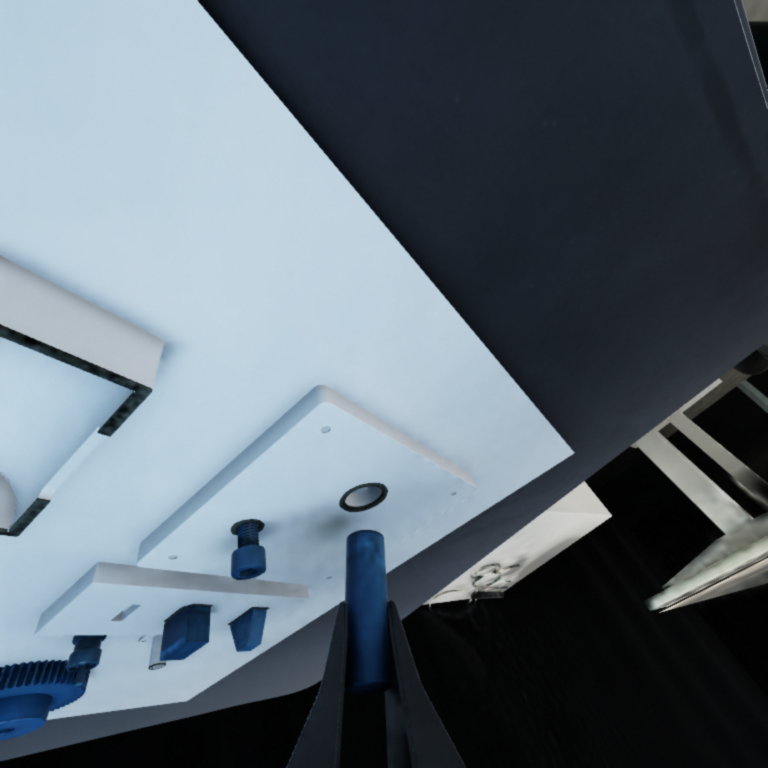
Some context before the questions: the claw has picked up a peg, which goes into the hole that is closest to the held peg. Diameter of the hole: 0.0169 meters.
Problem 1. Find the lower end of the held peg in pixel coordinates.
(365, 538)
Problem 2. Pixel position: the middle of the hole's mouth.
(364, 497)
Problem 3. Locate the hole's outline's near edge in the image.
(361, 487)
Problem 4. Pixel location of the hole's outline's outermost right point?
(382, 491)
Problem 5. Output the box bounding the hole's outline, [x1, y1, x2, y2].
[345, 486, 382, 508]
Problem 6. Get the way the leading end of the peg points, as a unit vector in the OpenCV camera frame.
[-0.05, -0.66, 0.75]
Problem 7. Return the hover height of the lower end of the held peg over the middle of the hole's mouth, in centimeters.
1.49
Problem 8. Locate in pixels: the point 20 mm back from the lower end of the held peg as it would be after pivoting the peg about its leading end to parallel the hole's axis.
(378, 587)
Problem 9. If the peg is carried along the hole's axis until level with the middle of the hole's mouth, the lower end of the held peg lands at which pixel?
(357, 506)
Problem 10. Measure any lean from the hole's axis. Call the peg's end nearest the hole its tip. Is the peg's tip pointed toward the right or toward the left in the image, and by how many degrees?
Toward the right, 13°
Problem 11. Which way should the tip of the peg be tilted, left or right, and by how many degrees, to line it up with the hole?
Left, 13 degrees
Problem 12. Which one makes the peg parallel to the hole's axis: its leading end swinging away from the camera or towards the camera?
Towards
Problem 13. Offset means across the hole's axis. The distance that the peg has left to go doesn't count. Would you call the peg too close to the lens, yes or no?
No
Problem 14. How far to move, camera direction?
6.0 mm toward the camera.
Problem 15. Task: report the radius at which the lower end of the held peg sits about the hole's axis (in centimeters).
0.72
